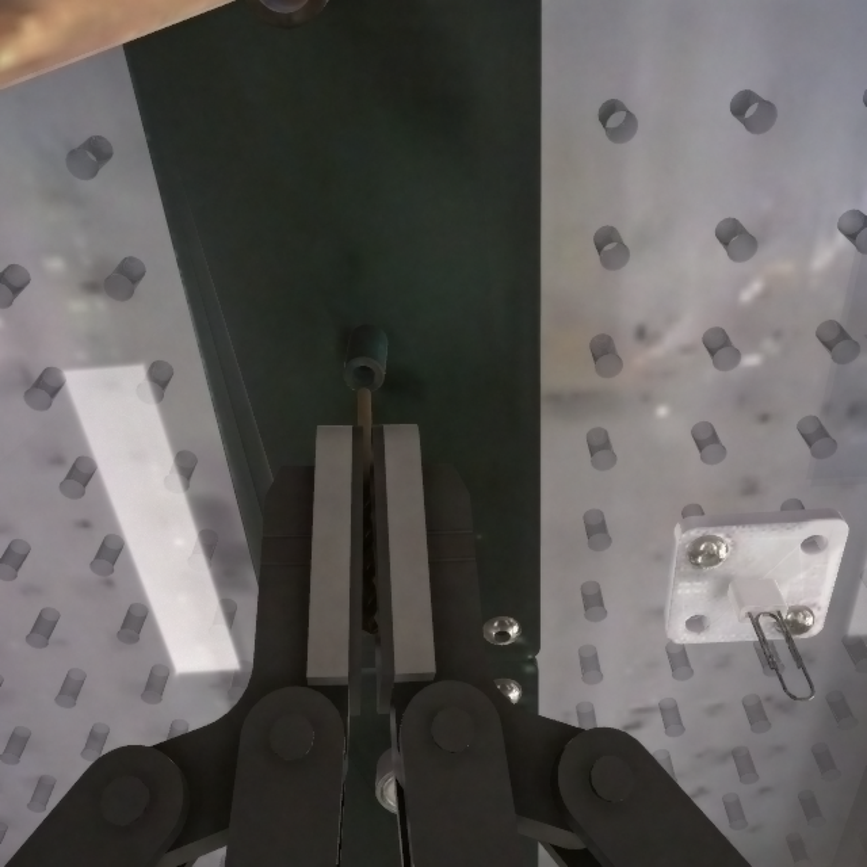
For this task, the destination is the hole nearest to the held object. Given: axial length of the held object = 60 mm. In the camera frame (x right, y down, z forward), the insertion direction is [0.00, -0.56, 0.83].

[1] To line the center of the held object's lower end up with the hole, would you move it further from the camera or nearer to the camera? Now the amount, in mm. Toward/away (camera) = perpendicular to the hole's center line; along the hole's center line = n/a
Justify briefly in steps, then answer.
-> Leading end at (363, 392), hole at (363, 376)
Gap along the axis ≈ 3.5 mm
Pushed straight in, it lands at (365, 383)
Its miss has a component of 6.8 px further from the camera
Scale that way ≈ 4.48 px/mm
Offset = 6.8 / 4.48 = 1.5 mm
Final answer: nearer, 1.5 mm
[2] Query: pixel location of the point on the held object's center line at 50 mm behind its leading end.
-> (369, 579)
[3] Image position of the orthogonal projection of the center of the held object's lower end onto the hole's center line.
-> (362, 385)
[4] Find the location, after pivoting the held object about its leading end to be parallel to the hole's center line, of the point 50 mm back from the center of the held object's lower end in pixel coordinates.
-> (340, 577)
